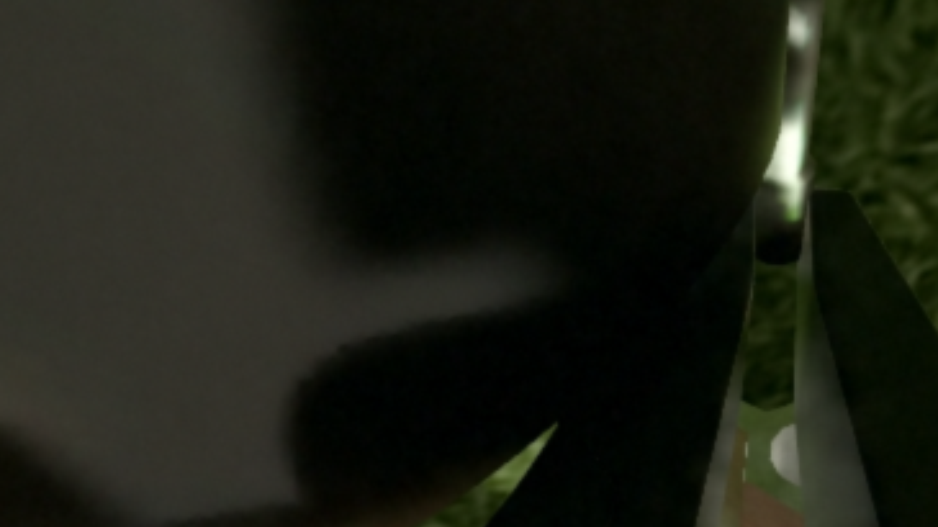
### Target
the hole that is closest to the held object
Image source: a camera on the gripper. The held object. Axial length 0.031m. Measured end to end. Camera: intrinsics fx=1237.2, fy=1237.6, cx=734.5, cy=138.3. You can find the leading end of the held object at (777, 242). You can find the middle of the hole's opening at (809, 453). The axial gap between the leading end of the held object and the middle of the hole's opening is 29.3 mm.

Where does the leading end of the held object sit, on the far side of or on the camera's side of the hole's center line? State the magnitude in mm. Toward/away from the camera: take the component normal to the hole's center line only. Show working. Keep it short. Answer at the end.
Leading end at (777, 242), hole at (809, 453)
Gap along the axis ≈ 29.3 mm
Pushed straight in, it lands at (764, 426)
Its miss has a component of 22.2 px away from the camera
Scale that way ≈ 7.53 px/mm
Offset = 22.2 / 7.53 = 2.9 mm
=> Far side, 2.9 mm
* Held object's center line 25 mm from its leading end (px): (795, 34)
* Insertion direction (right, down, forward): [-0.03, 0.76, 0.65]
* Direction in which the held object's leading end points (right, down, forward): [-0.04, 0.75, 0.67]
